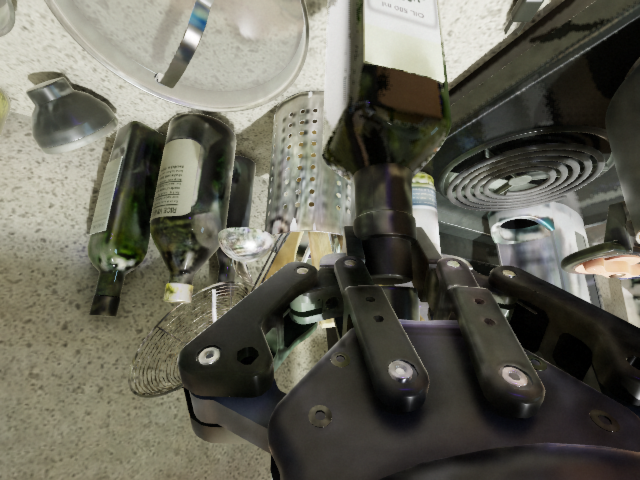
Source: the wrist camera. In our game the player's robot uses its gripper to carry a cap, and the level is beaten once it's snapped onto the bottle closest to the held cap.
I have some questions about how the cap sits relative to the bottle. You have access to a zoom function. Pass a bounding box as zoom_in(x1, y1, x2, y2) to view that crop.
zoom_in(330, 240, 430, 340)
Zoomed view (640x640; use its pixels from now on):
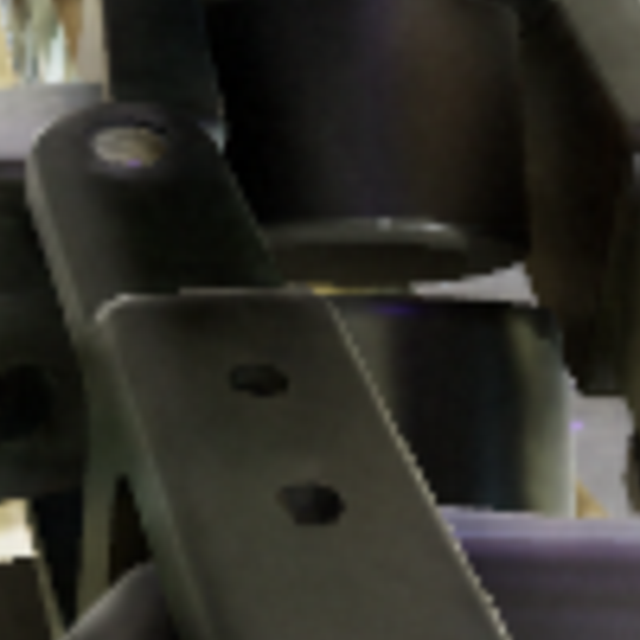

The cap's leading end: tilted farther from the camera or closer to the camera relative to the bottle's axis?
Closer

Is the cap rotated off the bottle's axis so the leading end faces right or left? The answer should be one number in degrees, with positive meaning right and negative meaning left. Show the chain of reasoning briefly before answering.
Leading end at (356, 310)
10 mm back along its center line: (359, 447)
If it were straight, that would be at (360, 447)
The difference has a component of 1.4 px left
At about 13.91 px/mm, that's 1.4 / 13.91 = 0.1 mm
Its rear end leans asin(0.1 / 10) = 1° that way, so its leading end points right
=> 1
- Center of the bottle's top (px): (357, 260)
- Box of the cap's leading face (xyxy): [156, 292, 564, 326]
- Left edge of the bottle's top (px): (185, 261)
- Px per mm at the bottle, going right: 14.0
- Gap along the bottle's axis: 3.0 mm
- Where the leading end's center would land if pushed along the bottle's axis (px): (354, 271)
